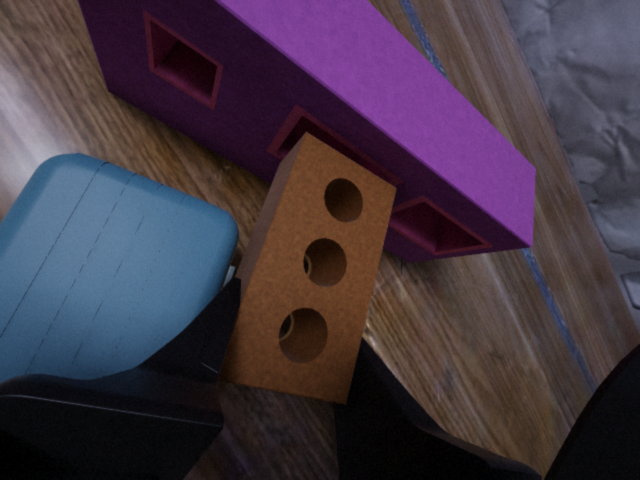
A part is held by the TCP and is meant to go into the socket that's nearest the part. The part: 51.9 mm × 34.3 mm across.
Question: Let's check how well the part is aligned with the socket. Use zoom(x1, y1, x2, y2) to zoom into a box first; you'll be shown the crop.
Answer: zoom(100, 30, 490, 420)
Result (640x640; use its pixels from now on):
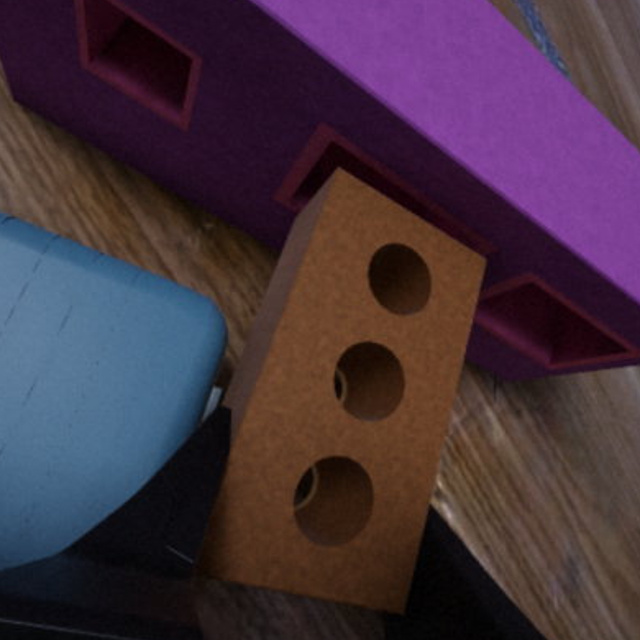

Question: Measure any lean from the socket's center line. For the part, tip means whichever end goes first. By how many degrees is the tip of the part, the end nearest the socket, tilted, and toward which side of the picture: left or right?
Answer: 2.2° to the left

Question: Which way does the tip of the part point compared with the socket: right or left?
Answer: Left

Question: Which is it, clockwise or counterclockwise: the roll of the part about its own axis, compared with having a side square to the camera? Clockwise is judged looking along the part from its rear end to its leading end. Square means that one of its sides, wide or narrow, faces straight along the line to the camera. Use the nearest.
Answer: clockwise

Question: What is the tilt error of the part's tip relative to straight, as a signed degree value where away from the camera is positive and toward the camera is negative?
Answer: -3.0°

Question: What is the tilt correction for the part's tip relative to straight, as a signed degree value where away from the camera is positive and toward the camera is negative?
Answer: +3.0°
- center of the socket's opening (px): (380, 222)
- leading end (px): (388, 237)
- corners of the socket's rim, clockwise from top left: (332, 139), (480, 244), (413, 279), (287, 201)
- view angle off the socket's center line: 54.4 degrees
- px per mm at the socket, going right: 3.2

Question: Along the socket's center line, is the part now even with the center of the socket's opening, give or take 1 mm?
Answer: no
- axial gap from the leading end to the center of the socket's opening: 4.6 mm
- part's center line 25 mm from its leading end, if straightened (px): (363, 306)
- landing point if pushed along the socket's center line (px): (392, 226)
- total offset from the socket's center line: 4.0 mm
